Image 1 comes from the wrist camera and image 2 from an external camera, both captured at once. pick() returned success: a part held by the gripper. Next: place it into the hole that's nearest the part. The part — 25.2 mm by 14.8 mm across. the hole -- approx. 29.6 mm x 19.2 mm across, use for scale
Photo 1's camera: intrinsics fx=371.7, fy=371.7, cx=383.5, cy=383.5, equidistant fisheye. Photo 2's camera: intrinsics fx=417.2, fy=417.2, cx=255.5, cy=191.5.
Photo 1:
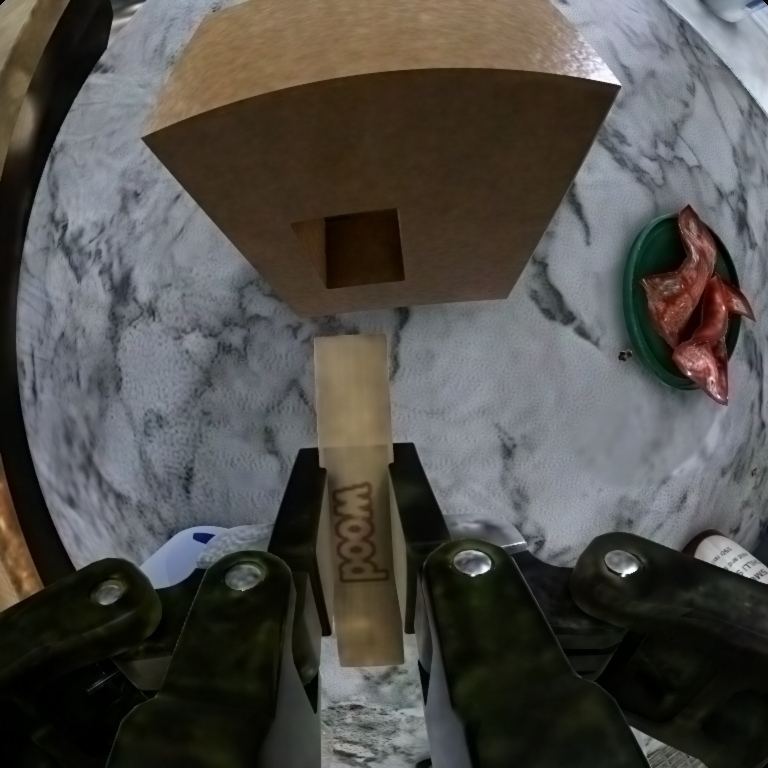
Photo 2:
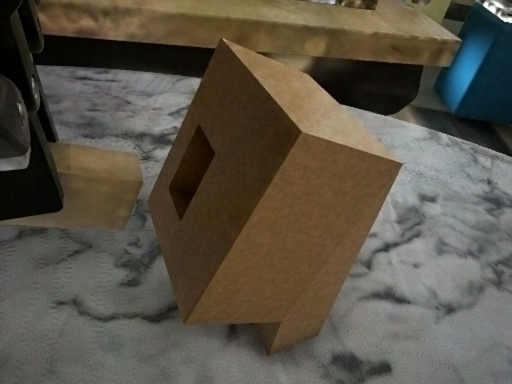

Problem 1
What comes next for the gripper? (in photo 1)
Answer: Swing the part's tail end 5° towards the camera, pivoting on its leading end. Turn it 7° counterclockwise, as seen from its tail end. Move the part 1.8 mm right and 16.1 mm towards the camera. Then slide it straight in.
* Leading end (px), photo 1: (352, 346)
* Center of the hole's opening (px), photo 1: (356, 255)
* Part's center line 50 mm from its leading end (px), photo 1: (365, 556)
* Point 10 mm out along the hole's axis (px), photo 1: (358, 299)
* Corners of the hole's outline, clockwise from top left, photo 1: (289, 223), (399, 207), (405, 280), (327, 289)
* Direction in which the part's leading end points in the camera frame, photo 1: [-0.06, -0.99, 0.09]
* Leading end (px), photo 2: (131, 193)
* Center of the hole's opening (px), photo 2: (189, 172)
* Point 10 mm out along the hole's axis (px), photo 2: (163, 167)
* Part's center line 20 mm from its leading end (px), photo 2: (70, 186)
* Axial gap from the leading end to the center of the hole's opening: 15.0 mm
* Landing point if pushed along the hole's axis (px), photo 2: (170, 199)
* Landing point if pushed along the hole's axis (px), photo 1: (349, 288)
